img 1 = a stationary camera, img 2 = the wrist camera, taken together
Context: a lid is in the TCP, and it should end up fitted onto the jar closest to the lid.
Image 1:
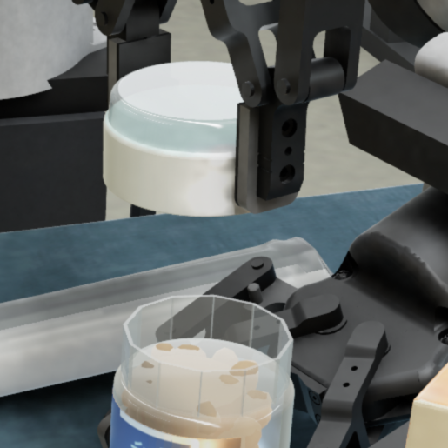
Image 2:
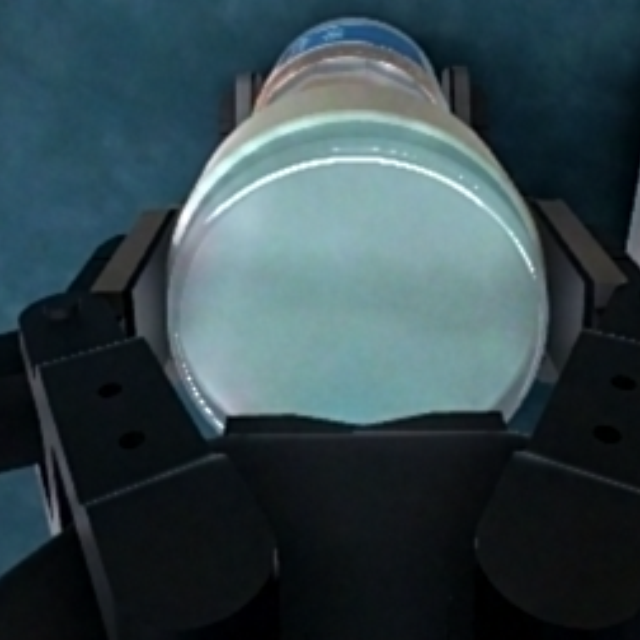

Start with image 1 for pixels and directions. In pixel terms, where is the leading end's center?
(201, 178)

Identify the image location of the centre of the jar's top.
(207, 331)

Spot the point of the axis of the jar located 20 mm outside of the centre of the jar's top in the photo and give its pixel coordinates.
(210, 281)

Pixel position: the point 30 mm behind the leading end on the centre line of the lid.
(203, 96)

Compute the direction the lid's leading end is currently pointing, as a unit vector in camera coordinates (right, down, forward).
[-0.02, 0.90, 0.44]

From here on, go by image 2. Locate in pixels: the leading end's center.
(352, 245)

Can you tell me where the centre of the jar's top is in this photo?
(350, 173)

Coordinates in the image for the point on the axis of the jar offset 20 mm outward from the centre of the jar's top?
(350, 199)

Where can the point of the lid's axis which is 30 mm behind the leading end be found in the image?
(356, 321)

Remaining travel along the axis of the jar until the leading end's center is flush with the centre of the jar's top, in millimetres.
60.6 mm

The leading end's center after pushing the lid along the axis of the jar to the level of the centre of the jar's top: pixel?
(352, 151)

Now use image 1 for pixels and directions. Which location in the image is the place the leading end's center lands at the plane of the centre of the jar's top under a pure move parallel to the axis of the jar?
(192, 334)

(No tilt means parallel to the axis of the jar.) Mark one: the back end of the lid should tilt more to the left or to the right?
right

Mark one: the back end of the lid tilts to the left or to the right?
left

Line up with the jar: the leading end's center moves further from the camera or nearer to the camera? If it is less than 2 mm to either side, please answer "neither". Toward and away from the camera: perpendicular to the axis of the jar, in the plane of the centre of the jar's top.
Further

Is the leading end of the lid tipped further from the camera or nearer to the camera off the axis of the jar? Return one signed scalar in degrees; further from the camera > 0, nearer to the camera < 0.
-1

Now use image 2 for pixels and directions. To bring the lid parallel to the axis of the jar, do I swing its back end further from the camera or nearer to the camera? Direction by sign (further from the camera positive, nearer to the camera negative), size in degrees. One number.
1
